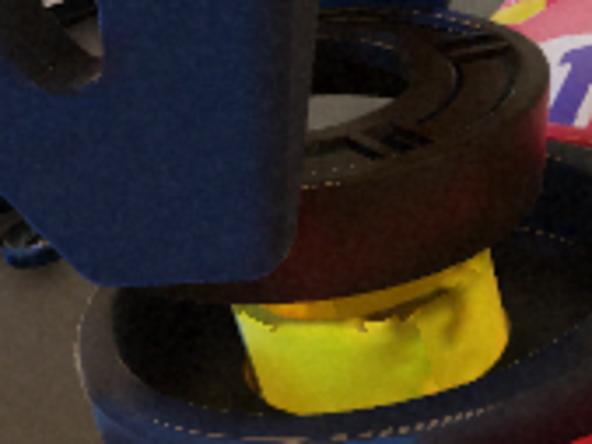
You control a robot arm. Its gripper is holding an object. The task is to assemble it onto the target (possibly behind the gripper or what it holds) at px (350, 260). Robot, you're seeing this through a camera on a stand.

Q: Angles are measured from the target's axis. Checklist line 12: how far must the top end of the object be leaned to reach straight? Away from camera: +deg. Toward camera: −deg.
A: 3°

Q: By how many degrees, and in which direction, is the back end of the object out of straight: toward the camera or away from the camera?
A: 3°, toward the camera

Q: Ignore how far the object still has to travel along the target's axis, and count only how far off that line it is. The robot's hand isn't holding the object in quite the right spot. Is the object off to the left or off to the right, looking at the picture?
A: It's off to the left.

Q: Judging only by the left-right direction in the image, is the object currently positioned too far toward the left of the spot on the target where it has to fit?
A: Yes

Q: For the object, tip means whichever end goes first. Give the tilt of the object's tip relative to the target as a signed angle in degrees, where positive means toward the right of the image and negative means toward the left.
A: -9°

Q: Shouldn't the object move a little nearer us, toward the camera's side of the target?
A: Yes

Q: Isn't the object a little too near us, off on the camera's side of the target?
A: No

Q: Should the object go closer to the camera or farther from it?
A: Closer
